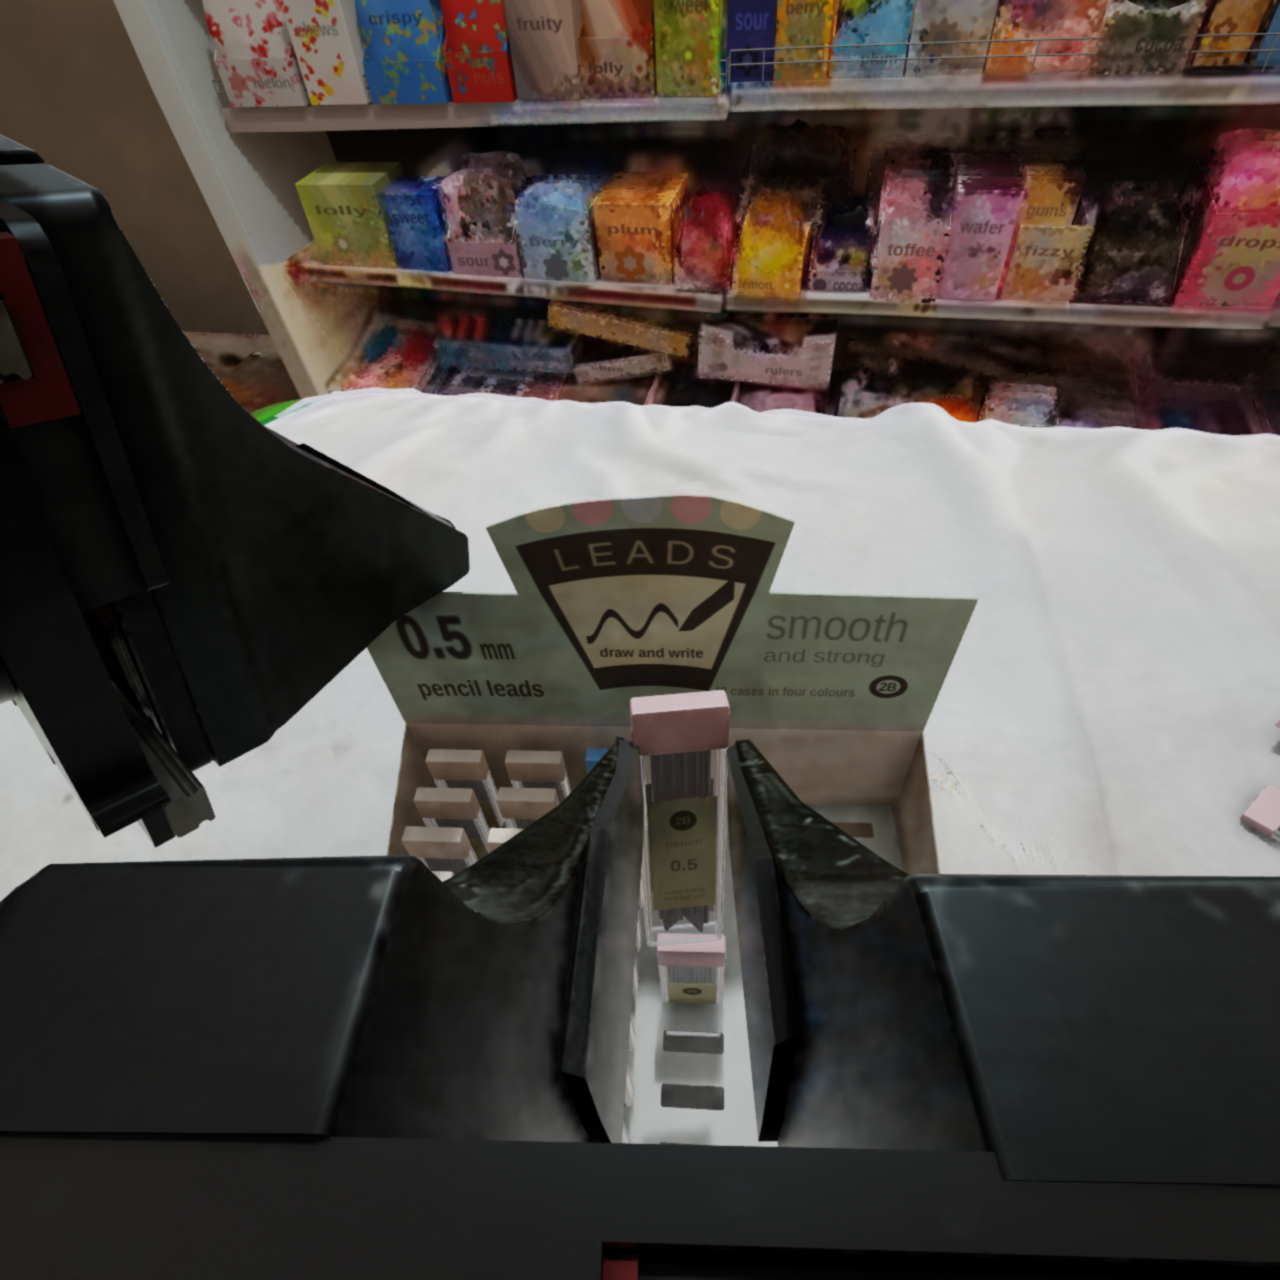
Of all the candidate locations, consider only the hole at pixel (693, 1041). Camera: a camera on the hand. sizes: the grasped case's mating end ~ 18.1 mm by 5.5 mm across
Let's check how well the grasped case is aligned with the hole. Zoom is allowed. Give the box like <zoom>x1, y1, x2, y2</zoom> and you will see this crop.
<zoom>550, 670, 940, 1060</zoom>
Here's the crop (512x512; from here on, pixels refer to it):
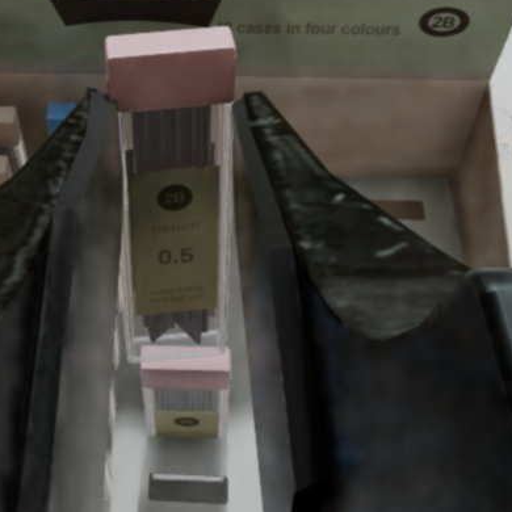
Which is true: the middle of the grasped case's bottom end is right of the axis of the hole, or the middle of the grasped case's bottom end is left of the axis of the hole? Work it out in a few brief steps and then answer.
Lower end at (175, 347), hole at (188, 488)
Gap along the axis ≈ 59.4 mm
Pushed straight in, it lands at (180, 451)
Its miss has a component of 6.7 px left
Scale that way ≈ 4.46 px/mm
Offset = 6.7 / 4.46 = 1.5 mm
=> left
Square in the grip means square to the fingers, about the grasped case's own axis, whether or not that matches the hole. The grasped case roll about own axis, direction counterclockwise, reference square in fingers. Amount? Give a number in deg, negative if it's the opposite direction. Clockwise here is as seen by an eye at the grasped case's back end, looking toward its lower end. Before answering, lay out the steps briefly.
Across its lower end, its midline runs from (126, 352) to (224, 342)
Square in the fingers, that would run from (126, 346) to (224, 347)
So it's rolled about 7° counterclockwise
=> 7
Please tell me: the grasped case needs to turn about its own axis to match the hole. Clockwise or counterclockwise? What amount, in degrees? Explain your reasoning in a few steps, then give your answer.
Across its lower end, its midline runs from (126, 352) to (224, 342)
Matched to the hole, that would run from (126, 345) to (224, 349)
So it's rolled about 9° counterclockwise
=> clockwise, 9 degrees
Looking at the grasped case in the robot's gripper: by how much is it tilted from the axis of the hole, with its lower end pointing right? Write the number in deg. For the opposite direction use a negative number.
-1
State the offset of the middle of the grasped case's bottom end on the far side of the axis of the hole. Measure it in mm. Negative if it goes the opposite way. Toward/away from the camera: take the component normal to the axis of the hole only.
7.7
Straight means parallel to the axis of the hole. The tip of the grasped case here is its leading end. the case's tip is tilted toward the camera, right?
yes
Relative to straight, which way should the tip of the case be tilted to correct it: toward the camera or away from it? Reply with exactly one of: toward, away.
away
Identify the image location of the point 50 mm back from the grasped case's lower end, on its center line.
(171, 156)
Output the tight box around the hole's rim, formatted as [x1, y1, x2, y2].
[148, 472, 228, 504]
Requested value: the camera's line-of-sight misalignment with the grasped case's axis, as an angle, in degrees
33 degrees
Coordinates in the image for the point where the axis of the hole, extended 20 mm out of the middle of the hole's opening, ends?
(187, 459)
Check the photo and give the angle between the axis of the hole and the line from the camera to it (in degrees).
15 degrees
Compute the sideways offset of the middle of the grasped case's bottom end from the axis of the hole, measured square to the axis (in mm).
7.8 mm
